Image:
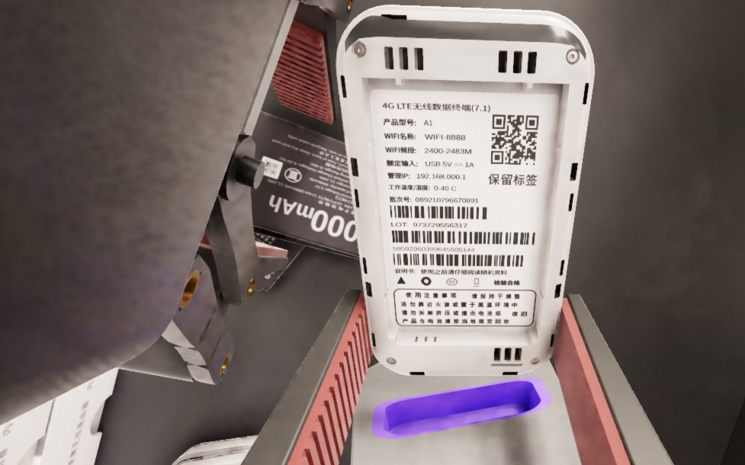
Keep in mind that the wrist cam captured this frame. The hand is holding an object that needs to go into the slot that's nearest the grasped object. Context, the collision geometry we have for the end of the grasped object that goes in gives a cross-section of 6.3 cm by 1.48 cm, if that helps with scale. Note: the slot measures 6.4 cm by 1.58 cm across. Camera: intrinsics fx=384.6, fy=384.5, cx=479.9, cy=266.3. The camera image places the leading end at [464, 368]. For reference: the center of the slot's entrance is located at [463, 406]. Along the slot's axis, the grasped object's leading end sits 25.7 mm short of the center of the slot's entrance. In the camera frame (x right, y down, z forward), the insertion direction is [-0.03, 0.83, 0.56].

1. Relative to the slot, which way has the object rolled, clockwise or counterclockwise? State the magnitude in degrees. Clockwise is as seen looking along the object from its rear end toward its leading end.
Clockwise, 11°
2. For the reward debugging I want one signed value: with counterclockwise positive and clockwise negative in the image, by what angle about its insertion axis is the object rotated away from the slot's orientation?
-11°
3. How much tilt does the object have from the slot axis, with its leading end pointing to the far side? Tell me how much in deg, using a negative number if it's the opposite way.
-8
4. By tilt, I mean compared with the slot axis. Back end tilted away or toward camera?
away
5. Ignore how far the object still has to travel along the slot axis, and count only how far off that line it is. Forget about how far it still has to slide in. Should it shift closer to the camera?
No
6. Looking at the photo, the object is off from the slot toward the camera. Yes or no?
Yes
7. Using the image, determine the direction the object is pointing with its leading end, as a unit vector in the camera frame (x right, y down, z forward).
[-0.03, 0.90, 0.45]
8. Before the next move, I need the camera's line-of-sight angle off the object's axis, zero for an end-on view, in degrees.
49°
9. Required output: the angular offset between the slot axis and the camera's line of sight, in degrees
36°
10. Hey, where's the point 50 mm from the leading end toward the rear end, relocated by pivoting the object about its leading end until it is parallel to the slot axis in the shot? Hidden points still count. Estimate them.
[464, 251]
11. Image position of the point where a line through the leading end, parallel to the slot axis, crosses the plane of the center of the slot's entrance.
[463, 412]
